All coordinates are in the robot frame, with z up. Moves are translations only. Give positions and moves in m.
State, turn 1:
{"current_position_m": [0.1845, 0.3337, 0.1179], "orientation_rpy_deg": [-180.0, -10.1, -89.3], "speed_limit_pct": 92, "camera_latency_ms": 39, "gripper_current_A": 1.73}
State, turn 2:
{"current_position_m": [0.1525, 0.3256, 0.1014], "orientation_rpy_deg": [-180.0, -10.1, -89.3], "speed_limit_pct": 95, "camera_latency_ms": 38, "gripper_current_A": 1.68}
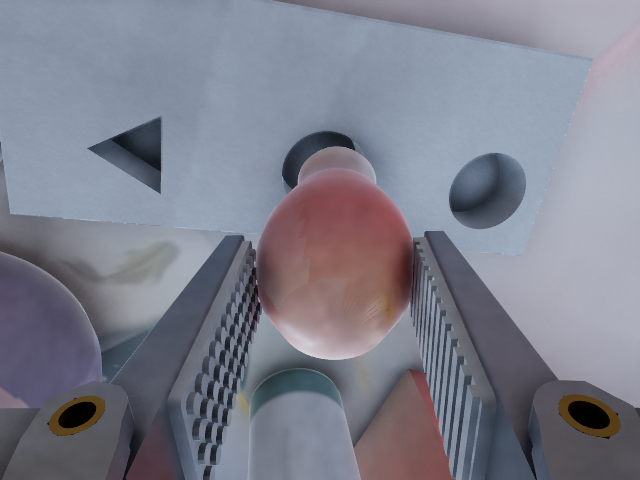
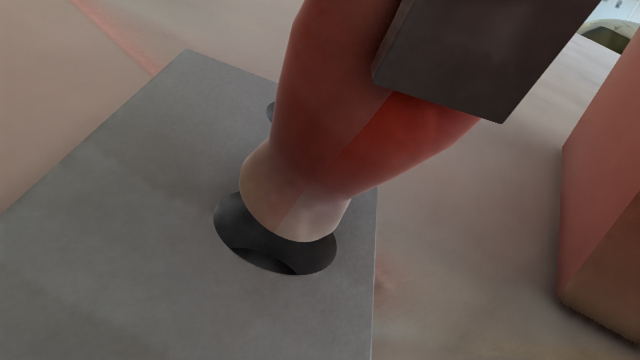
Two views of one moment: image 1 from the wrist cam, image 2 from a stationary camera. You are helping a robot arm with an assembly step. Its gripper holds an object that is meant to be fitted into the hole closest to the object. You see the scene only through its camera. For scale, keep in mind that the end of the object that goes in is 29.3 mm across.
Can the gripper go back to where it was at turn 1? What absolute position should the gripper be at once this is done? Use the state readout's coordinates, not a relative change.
[0.1845, 0.3337, 0.1179]
